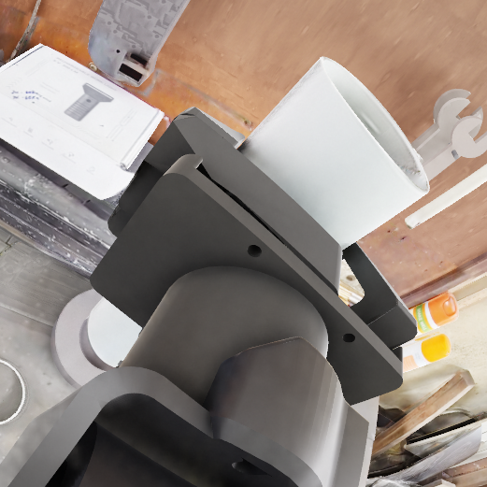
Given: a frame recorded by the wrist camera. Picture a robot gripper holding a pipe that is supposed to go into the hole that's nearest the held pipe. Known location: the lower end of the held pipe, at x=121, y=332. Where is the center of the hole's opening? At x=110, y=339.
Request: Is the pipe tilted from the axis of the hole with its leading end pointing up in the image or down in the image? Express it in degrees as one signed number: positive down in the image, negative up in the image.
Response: 2
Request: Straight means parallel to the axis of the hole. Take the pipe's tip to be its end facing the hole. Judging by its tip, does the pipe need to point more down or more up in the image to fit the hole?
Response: up
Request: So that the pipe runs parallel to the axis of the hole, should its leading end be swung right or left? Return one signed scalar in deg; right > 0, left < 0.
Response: 1
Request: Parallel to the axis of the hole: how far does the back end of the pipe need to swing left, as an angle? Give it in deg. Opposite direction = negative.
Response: 1
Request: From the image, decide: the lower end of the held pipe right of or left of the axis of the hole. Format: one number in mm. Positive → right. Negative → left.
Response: -8.5
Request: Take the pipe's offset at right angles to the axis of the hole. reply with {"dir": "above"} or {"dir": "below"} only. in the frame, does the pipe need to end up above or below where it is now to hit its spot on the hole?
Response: {"dir": "above"}
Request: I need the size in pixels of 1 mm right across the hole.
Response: 0.8
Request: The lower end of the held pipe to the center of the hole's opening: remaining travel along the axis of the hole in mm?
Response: Hard to tell at this size: about 55 to 99 mm. A closer look would help.
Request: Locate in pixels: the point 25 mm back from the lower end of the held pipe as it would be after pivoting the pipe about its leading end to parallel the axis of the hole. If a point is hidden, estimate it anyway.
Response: x=130, y=326
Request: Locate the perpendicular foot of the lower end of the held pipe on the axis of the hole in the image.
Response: x=129, y=326
